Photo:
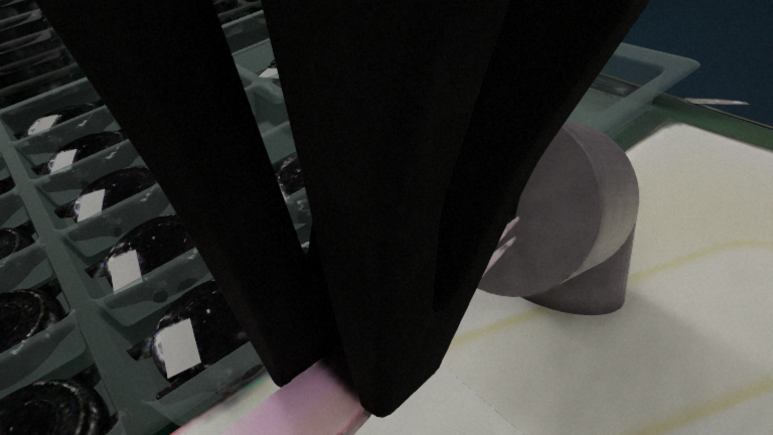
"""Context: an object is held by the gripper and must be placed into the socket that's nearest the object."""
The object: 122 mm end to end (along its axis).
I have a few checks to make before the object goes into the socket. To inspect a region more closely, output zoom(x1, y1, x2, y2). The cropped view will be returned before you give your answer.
zoom(460, 160, 600, 300)
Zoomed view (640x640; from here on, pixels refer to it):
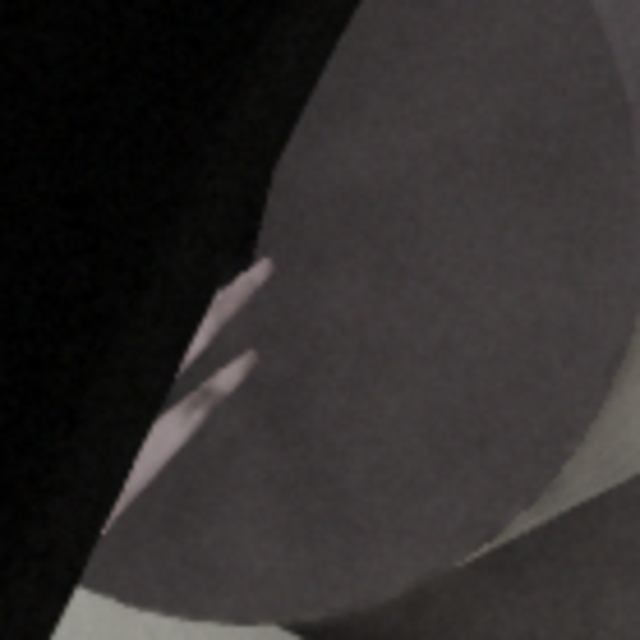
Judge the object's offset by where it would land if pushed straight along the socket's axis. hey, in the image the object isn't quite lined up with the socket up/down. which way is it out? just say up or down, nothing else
down
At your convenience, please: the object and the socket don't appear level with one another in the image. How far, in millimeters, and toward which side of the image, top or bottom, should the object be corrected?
Toward the top, 6.1 mm
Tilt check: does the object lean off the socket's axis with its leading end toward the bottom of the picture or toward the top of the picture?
up
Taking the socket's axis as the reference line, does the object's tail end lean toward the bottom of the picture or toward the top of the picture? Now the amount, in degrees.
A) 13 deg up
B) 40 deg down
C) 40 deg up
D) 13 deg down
D
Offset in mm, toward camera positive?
2.4 mm
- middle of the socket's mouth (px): [202, 201]
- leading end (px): [258, 312]
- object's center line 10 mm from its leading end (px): [186, 377]
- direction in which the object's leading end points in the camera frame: [0.52, -0.29, 0.80]
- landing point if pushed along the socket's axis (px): [265, 310]
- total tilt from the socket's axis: 14 deg
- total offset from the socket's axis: 6.5 mm
